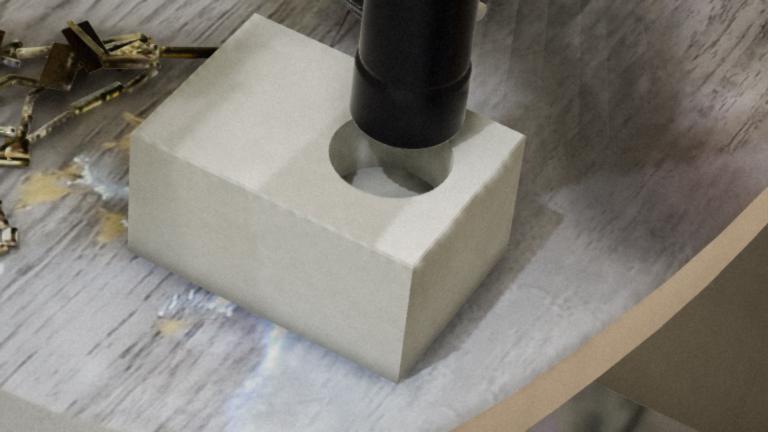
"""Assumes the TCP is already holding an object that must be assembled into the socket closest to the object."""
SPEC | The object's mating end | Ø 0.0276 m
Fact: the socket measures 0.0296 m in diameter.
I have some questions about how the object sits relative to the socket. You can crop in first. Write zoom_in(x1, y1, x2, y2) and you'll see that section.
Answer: zoom_in(300, 10, 580, 290)
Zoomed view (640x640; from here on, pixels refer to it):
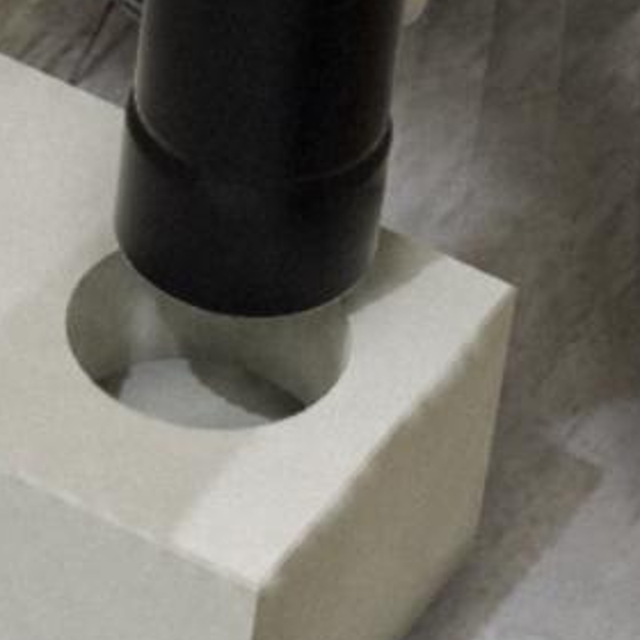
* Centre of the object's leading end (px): (244, 231)
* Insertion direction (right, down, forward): [-0.08, 0.71, 0.70]
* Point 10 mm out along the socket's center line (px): (217, 258)
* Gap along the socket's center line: 3 mm
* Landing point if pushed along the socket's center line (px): (241, 252)

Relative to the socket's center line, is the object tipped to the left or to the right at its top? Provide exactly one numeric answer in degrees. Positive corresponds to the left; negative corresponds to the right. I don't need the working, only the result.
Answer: 0

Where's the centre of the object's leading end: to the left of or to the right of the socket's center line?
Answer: Right

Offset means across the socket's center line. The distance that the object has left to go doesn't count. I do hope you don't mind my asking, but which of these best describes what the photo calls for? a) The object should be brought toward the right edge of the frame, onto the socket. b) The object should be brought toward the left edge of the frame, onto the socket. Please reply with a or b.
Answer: b

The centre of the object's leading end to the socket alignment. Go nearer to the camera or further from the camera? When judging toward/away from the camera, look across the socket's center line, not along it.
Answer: Nearer

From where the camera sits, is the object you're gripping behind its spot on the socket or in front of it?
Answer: Behind
